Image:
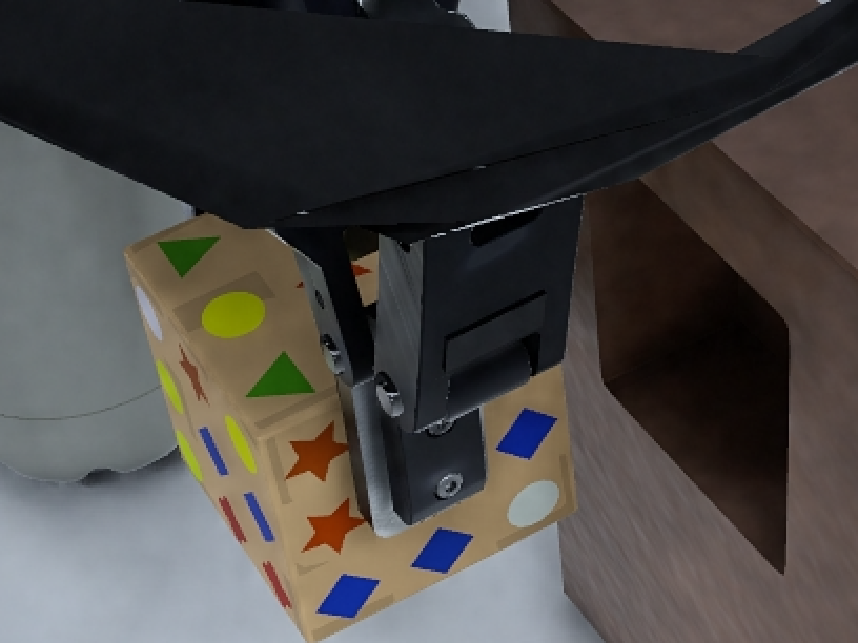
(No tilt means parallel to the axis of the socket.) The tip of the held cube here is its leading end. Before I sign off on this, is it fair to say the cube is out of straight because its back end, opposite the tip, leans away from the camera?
Yes

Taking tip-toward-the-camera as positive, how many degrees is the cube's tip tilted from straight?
2 degrees

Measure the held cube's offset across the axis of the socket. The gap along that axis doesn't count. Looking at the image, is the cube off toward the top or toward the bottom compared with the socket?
It's off toward the top of the image.

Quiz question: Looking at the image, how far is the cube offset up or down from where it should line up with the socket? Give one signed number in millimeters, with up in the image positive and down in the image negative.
+19.1 mm

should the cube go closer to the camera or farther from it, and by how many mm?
closer to the camera, 24.9 mm

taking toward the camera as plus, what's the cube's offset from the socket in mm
-24.9 mm
